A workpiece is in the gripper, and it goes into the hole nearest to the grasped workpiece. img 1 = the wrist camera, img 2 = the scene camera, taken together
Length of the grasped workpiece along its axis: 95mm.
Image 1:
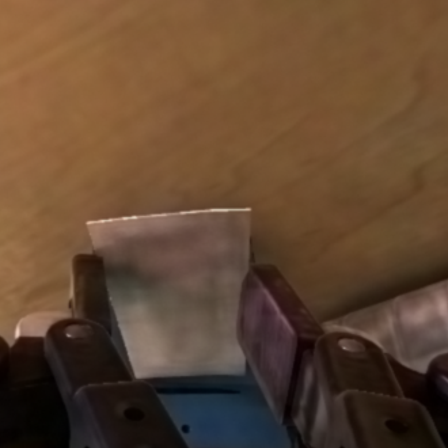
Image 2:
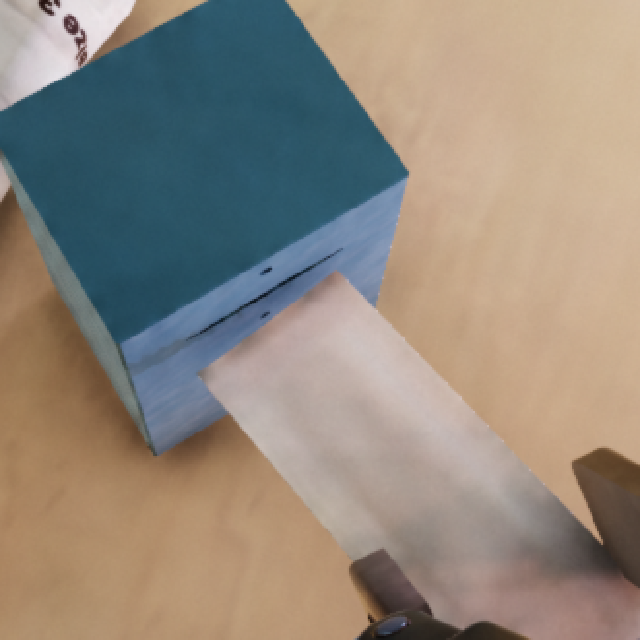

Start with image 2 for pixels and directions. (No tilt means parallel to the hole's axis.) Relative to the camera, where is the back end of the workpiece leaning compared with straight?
Toward the camera

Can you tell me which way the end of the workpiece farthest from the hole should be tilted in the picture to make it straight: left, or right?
Left

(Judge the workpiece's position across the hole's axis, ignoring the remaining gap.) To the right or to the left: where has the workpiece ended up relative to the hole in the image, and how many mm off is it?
To the left, 3 mm

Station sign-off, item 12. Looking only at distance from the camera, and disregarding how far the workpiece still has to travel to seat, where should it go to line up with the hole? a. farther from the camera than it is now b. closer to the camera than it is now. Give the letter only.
b

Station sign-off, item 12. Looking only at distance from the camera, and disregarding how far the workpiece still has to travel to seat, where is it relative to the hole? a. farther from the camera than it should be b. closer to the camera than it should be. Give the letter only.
a

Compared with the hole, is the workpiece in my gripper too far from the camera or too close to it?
It's too far from the camera.
